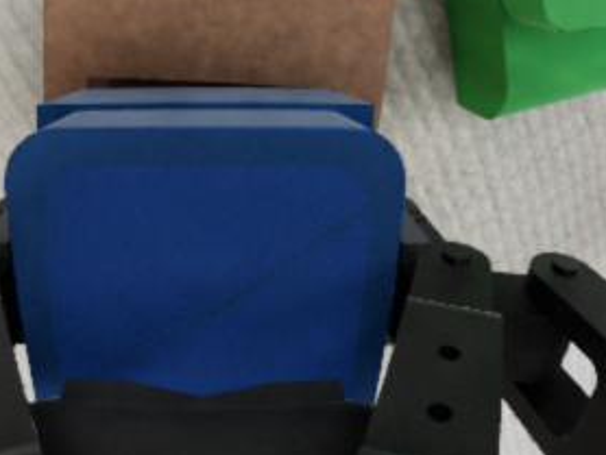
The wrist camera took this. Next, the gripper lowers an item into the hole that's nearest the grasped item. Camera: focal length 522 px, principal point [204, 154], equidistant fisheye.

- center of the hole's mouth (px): [205, 198]
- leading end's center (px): [205, 208]
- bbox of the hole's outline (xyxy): [86, 76, 335, 297]
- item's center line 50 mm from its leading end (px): [205, 296]
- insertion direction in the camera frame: [-0.02, -0.33, 0.95]
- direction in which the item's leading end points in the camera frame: [0.00, -0.20, 0.98]
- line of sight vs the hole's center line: 24°
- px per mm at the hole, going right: 3.7
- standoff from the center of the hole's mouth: 7.3 mm
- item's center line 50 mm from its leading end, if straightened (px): [210, 327]
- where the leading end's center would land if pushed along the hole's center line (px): [204, 197]

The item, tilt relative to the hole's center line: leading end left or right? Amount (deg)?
right, 1°

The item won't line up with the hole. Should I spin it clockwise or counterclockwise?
Spin it 3° clockwise.

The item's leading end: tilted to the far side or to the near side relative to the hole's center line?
far side
